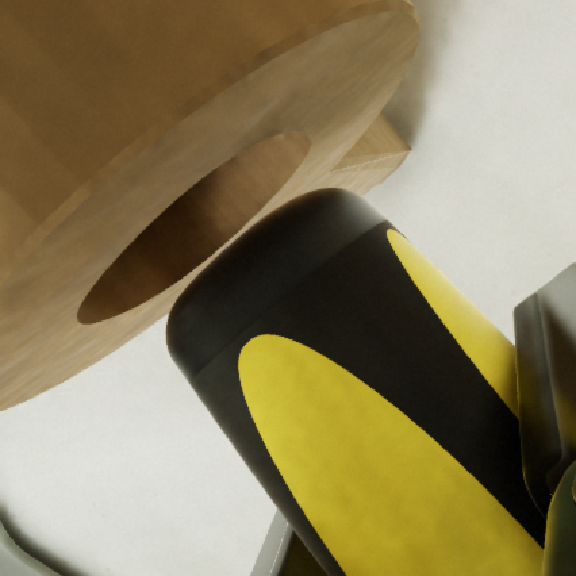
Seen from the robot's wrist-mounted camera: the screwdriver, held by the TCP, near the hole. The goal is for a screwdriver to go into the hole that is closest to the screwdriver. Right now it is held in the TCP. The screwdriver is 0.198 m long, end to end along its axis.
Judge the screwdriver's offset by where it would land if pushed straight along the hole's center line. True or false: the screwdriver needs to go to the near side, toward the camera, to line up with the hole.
False
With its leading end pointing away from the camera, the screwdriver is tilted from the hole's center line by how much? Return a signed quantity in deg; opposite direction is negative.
-1.0
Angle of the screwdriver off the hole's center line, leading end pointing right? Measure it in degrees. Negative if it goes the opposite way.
0.7
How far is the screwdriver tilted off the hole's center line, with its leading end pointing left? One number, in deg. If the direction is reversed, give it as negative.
-0.7
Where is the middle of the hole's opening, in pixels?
[201, 229]
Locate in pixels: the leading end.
[240, 240]
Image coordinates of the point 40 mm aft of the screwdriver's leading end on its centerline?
[505, 551]
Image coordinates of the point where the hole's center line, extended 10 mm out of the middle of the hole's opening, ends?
[267, 304]
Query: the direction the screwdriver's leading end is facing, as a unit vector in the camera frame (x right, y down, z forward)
[-0.64, -0.76, -0.15]
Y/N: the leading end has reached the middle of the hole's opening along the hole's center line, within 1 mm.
no
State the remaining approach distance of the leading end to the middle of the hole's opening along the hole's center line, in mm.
4 mm
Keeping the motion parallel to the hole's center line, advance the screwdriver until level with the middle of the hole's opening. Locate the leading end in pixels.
[207, 203]
